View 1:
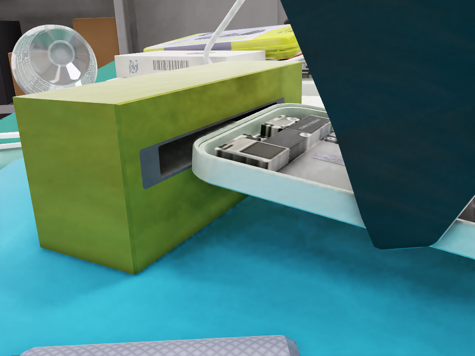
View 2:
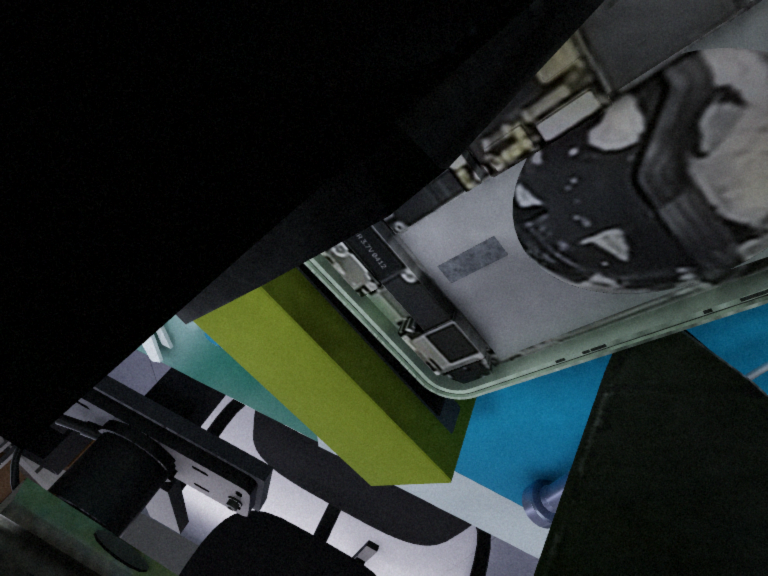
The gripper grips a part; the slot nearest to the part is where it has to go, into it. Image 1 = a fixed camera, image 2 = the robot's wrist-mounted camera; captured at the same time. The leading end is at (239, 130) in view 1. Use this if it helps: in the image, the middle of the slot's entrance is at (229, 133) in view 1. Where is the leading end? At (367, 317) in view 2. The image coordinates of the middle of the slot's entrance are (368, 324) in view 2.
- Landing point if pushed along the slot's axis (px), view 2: (361, 320)
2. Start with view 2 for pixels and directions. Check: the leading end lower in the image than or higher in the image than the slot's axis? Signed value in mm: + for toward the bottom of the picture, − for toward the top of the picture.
-1.7
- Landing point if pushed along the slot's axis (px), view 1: (233, 129)
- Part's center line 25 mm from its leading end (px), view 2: (438, 280)
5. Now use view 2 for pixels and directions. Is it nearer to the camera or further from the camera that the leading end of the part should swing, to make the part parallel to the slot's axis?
Further
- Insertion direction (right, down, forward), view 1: [-0.87, -0.13, 0.47]
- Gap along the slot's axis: 2.2 mm
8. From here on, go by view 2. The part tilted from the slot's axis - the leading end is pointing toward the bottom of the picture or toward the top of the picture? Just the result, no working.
Down
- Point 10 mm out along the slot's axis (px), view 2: (392, 314)
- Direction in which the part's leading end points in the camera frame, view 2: [-0.72, 0.40, 0.57]
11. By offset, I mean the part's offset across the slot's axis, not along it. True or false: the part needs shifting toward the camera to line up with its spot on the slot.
False
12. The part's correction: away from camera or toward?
Away from the camera.
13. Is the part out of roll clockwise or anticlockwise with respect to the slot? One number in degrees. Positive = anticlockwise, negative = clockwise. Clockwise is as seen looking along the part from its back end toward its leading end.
1
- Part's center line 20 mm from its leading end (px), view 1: (297, 143)
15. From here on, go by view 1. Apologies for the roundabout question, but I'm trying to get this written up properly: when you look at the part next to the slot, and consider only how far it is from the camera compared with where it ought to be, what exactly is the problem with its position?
It's too far from the camera
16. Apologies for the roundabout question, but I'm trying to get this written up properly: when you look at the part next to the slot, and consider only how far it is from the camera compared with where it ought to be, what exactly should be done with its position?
Move it closer to the camera
